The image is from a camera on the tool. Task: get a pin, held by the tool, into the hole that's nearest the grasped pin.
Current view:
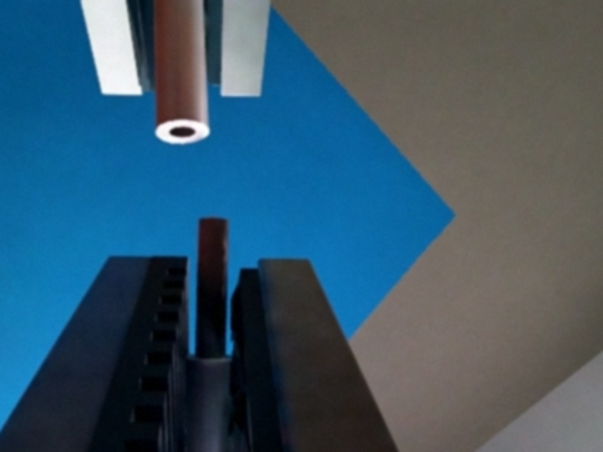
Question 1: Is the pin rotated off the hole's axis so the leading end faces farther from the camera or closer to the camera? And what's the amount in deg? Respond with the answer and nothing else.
13° closer
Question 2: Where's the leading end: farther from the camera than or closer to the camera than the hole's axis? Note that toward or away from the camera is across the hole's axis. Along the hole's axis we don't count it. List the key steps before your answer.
Leading end at (213, 216), hole at (182, 131)
Gap along the axis ≈ 13.8 mm
Pushed straight in, it lands at (215, 86)
Its miss has a component of 45.9 px closer to the camera
Scale that way ≈ 4.42 px/mm
Offset = 45.9 / 4.42 = 10.4 mm
Answer: closer
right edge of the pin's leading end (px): (229, 216)
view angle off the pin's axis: 85°
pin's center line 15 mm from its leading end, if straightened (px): (211, 359)
